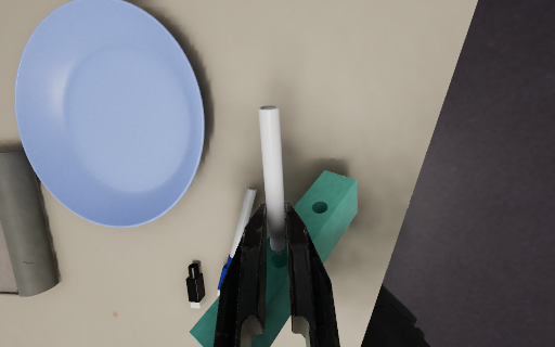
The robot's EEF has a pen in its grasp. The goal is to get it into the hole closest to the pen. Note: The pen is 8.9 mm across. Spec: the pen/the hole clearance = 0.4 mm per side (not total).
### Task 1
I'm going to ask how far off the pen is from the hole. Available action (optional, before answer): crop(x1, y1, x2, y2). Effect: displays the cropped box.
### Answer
crop(220, 190, 330, 300)
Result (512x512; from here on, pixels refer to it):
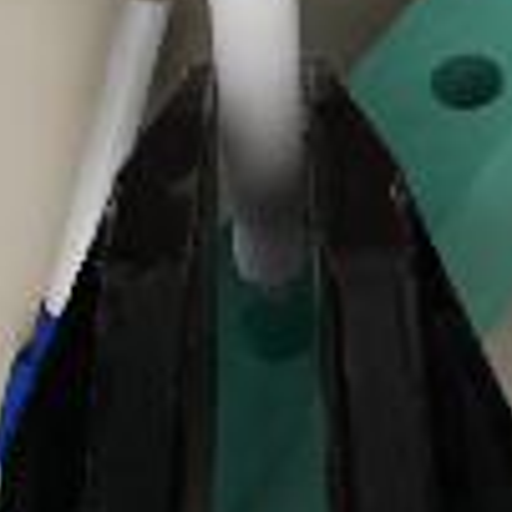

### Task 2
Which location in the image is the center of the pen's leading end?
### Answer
(274, 298)

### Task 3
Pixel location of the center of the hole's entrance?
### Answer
(279, 324)

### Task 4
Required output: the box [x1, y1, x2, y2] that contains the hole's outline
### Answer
[238, 287, 321, 363]

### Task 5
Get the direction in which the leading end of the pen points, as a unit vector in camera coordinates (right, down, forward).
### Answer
[0.05, 0.89, 0.45]

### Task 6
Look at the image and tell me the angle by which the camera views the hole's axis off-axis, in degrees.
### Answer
33

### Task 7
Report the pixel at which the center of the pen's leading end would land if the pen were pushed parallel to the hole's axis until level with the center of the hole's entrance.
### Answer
(277, 307)

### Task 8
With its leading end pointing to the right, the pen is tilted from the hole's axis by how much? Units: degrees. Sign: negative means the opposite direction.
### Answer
-12

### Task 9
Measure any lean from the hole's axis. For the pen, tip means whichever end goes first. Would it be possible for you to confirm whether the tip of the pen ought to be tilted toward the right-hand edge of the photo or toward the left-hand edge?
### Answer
It ought to be tilted toward the right-hand edge.

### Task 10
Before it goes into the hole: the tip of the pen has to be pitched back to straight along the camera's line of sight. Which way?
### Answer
Away from the lens

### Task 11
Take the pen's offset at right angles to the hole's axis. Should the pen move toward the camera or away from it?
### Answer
toward

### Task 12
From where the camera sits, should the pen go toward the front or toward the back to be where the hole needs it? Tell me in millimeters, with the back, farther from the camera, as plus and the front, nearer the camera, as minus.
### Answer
-2.2 mm
